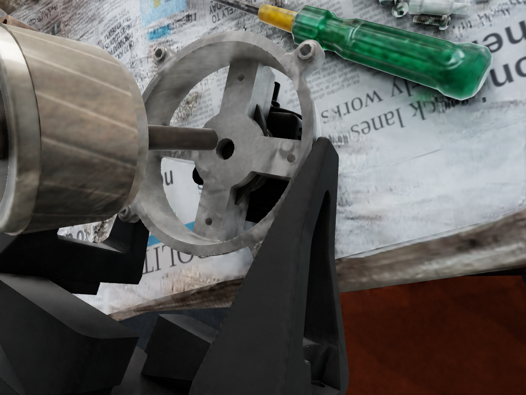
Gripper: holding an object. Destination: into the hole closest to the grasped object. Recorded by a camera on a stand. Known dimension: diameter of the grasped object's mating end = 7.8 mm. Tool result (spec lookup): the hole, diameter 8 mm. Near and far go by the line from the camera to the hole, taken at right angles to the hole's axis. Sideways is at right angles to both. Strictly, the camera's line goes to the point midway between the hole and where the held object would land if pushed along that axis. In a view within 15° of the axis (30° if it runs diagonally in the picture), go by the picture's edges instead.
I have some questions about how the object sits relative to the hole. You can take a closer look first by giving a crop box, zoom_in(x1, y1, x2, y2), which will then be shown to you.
zoom_in(140, 80, 280, 220)
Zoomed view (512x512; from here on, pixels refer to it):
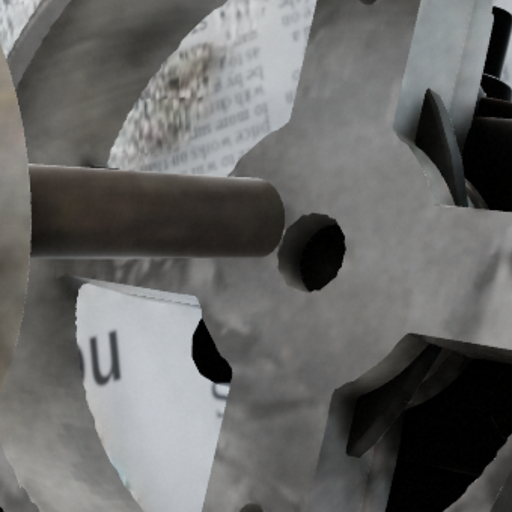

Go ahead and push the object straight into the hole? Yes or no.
No. Swing the object's back end 16.0° toward the top of the picture and 4.1° toward the viewer, pivoting on its leading end. Shift the object 1 mm toward the bottom of the picture and 2 mm toward the viewer. Then slide it straight in.

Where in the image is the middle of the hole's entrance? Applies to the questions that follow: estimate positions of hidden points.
[311, 252]

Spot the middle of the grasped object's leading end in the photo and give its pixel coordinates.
[256, 218]

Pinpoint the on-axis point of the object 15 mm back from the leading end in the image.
[135, 214]

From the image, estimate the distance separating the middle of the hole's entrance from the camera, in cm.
13.8 cm

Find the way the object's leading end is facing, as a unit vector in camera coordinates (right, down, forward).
[0.61, -0.10, 0.78]

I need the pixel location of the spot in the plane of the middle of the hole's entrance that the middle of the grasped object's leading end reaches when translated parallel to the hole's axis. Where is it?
[302, 238]

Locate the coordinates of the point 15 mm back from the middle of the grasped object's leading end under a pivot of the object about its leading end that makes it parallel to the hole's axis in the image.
[156, 173]

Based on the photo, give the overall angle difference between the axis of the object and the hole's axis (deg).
16.5
